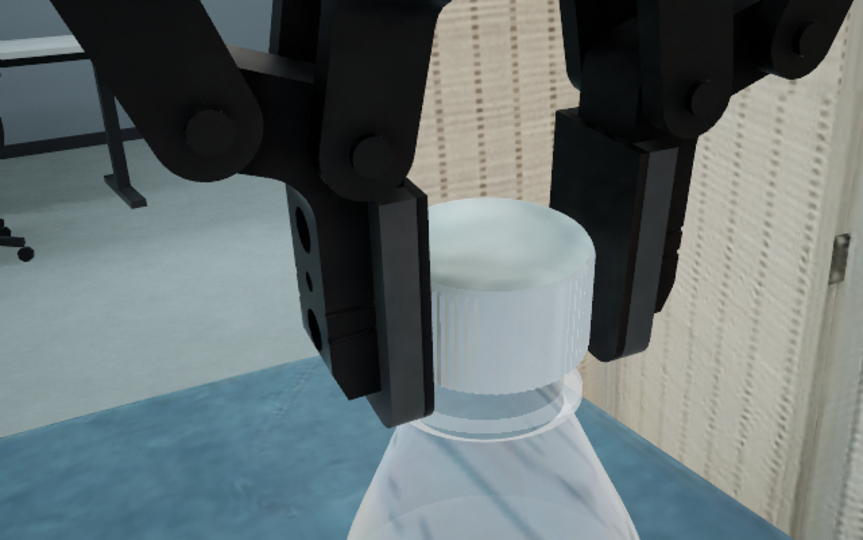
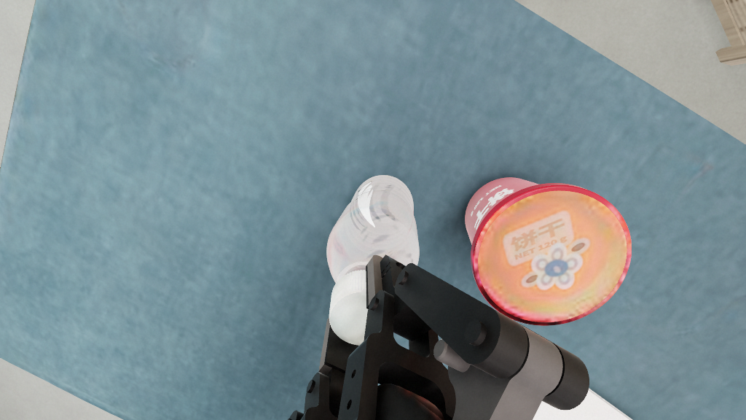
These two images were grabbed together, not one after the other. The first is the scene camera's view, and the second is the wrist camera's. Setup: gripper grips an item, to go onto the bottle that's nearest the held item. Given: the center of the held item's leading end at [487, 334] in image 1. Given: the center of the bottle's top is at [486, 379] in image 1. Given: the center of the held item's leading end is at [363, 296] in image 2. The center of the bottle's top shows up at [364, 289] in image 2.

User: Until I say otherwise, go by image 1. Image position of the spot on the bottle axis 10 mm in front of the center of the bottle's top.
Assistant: [484, 325]
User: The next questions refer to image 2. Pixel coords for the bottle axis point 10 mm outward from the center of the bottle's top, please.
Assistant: [362, 299]
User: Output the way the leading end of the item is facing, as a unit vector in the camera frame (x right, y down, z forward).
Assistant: [-0.03, -0.37, 0.93]
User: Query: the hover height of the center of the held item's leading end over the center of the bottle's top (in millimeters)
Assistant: 8.3 mm
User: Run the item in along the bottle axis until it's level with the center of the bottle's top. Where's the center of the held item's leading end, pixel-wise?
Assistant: [365, 289]
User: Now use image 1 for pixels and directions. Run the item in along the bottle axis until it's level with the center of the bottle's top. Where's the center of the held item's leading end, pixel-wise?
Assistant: [489, 378]
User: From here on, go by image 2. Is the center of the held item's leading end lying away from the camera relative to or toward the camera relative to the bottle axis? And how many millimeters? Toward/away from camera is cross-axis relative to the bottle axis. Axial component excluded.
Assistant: Toward, 0.5 mm
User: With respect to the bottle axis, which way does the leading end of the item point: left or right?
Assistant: Left
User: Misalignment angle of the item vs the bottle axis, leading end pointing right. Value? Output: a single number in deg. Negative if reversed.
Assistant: -7
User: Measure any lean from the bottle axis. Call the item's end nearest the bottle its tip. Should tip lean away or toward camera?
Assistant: away
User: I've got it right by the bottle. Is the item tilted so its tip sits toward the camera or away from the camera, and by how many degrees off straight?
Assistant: Tip toward the camera, 5°
